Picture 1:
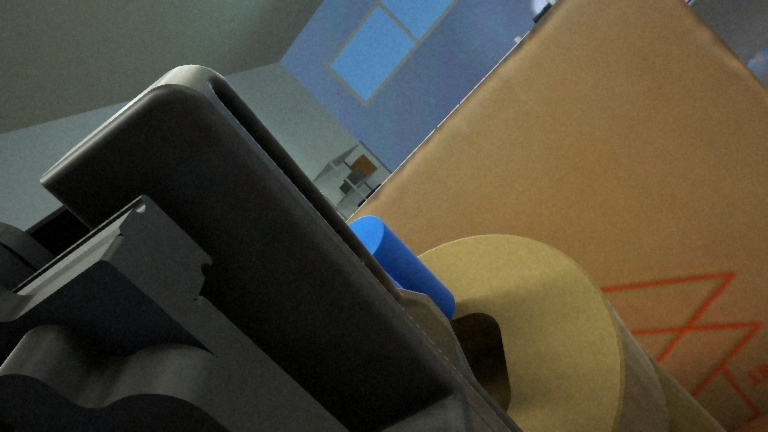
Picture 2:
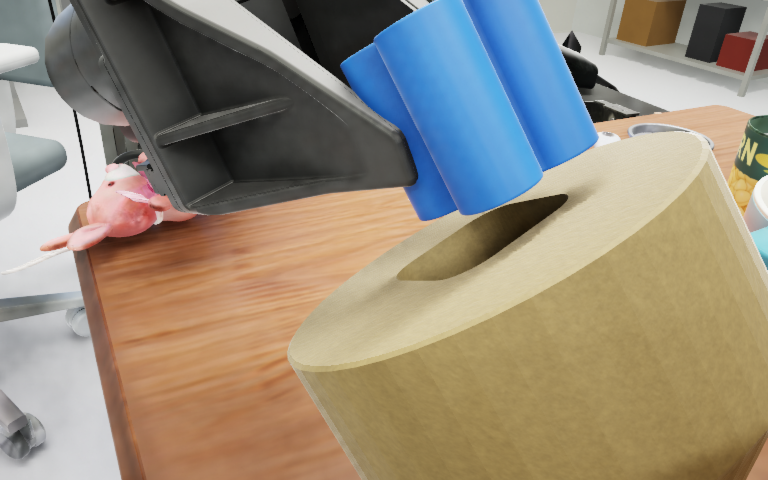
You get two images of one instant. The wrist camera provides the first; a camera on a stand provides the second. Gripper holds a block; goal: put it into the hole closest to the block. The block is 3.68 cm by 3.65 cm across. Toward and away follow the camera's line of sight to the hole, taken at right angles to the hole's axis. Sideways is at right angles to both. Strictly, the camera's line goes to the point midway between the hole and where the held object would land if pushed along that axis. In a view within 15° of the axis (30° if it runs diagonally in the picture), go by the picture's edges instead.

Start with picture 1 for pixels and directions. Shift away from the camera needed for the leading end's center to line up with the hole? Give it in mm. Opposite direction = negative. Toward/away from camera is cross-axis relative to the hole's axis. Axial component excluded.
-12.3

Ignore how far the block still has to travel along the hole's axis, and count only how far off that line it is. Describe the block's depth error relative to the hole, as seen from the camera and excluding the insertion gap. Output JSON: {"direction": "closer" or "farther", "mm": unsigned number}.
{"direction": "farther", "mm": 12.3}

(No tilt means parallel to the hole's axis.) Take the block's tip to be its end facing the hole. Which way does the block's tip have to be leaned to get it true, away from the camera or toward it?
Away

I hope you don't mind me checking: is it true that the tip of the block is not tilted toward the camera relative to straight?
No

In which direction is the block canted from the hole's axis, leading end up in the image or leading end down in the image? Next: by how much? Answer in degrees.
1 degree down

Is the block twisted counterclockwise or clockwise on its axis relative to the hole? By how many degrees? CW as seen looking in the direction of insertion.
2 degrees counterclockwise
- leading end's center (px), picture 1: (408, 345)
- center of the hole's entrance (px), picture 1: (449, 376)
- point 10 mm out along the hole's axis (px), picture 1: (432, 363)
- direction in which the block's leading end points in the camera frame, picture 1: [0.57, 0.58, 0.58]
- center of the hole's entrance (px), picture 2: (477, 238)
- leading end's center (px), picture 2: (505, 180)
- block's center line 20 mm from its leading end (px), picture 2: (466, 100)
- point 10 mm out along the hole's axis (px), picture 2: (457, 201)
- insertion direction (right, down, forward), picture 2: [0.49, 0.86, 0.15]
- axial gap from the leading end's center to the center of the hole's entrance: 9.8 mm
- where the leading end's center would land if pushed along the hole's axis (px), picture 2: (524, 217)
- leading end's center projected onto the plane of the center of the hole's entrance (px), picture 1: (424, 358)

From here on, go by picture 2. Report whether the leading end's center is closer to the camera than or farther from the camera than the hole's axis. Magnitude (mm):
3.4 mm closer
